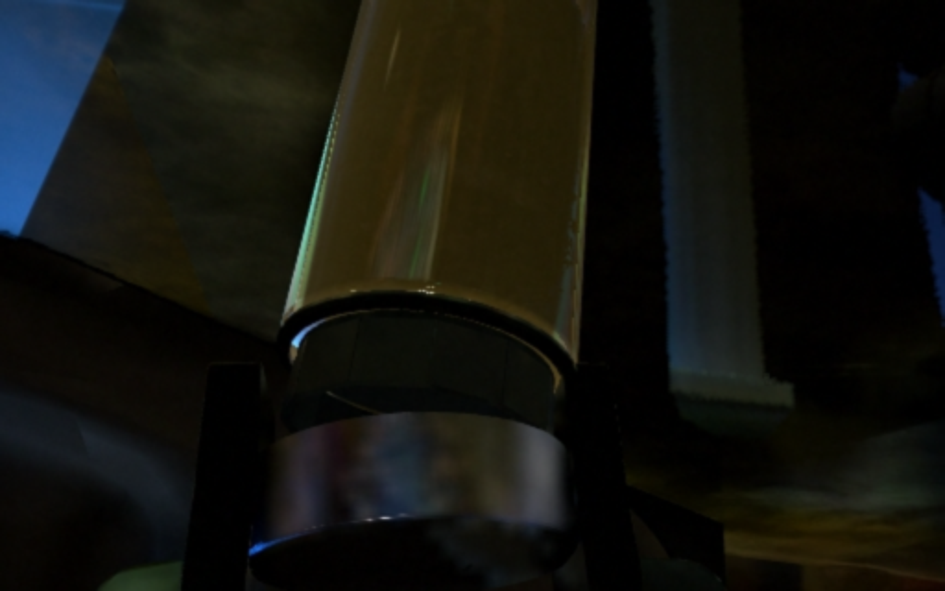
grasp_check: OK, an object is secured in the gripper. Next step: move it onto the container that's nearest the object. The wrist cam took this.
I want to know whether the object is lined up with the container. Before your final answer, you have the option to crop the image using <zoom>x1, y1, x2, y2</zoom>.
<zoom>100, 141, 550, 591</zoom>
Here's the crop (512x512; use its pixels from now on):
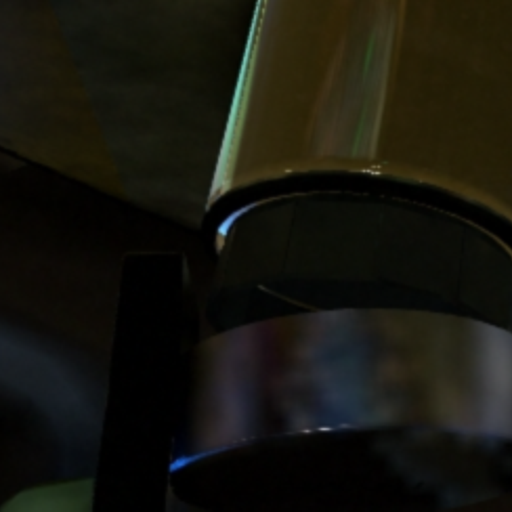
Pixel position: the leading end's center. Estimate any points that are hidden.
[354, 377]
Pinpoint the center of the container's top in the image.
[360, 339]
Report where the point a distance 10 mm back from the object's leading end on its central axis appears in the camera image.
[357, 460]
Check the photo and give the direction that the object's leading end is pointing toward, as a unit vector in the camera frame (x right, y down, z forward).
[-0.06, -0.87, 0.50]
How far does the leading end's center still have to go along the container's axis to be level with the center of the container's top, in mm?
4.1 mm
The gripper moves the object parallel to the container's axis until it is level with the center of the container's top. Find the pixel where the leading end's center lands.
[359, 345]
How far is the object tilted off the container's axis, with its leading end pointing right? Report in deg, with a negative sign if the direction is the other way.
-10
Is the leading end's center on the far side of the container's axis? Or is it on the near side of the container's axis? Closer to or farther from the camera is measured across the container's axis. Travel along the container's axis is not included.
Far side
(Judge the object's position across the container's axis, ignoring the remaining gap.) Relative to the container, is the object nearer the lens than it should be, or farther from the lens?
Farther
